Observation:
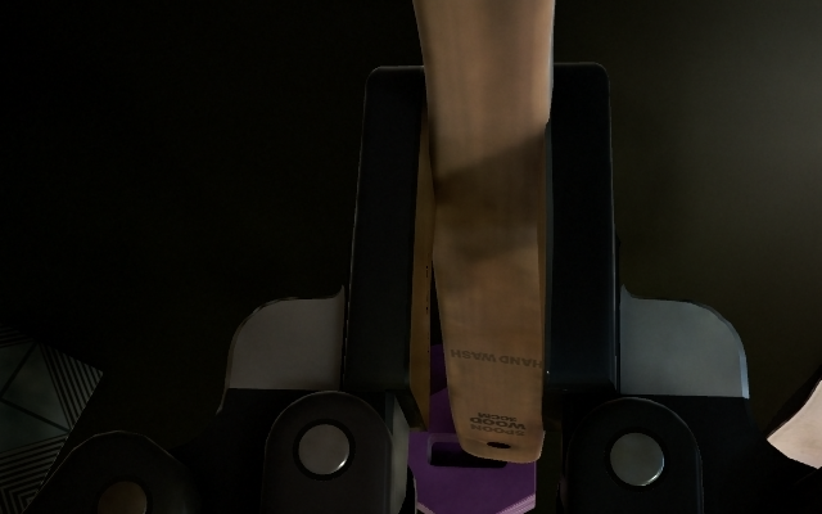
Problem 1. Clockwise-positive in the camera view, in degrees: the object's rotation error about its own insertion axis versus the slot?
6°
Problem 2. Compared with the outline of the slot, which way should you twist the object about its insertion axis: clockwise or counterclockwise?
Twist it counterclockwise.
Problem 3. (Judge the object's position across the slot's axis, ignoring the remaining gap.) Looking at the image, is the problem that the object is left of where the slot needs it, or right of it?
It's right of it.
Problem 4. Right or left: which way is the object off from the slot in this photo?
It's off to the right.
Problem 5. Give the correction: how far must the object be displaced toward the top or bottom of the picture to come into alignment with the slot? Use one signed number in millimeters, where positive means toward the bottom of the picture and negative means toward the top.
-2.4 mm
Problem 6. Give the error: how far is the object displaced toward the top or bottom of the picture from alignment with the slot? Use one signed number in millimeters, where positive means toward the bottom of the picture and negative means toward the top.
+2.4 mm
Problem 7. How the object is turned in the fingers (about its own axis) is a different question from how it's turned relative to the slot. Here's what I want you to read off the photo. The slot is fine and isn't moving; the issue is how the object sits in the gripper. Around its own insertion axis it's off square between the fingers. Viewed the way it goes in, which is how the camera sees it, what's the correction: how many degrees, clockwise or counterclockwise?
6 degrees counterclockwise
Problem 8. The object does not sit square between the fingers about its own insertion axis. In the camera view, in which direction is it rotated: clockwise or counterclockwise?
Clockwise
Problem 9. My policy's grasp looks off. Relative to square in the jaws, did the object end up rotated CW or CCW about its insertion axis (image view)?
CW
